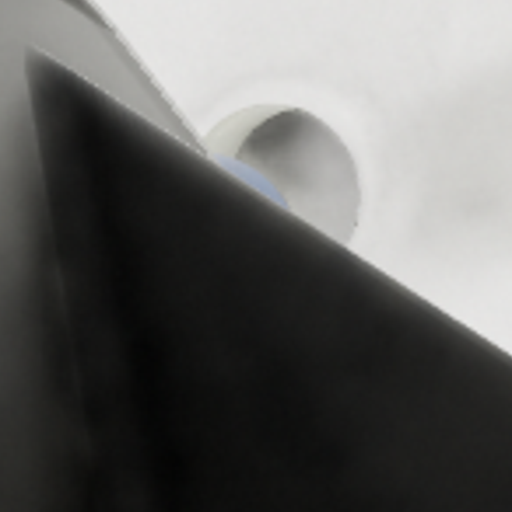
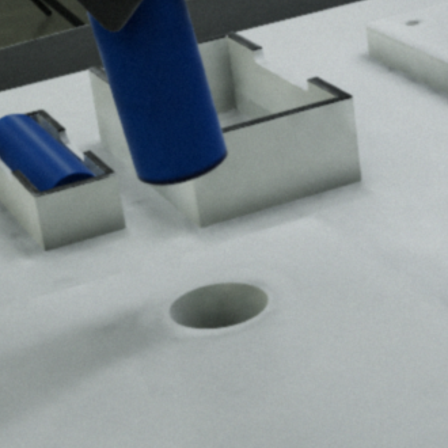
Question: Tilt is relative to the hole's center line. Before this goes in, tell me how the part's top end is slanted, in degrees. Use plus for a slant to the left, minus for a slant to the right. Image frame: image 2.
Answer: +7°
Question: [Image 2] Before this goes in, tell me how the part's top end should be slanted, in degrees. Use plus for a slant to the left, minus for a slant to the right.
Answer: -7°
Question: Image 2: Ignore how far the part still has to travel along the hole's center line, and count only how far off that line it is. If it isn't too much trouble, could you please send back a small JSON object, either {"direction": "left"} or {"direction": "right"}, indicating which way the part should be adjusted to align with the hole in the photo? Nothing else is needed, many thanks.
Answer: {"direction": "right"}
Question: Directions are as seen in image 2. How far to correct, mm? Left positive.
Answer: -2 mm
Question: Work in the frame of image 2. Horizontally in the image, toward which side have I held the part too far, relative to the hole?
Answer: The left.
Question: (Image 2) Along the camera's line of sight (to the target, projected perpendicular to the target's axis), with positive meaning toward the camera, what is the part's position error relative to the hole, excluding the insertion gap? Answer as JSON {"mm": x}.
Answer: {"mm": -3}
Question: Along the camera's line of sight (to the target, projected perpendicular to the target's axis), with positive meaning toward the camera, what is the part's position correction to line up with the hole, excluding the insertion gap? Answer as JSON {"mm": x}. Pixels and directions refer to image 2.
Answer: {"mm": 3}
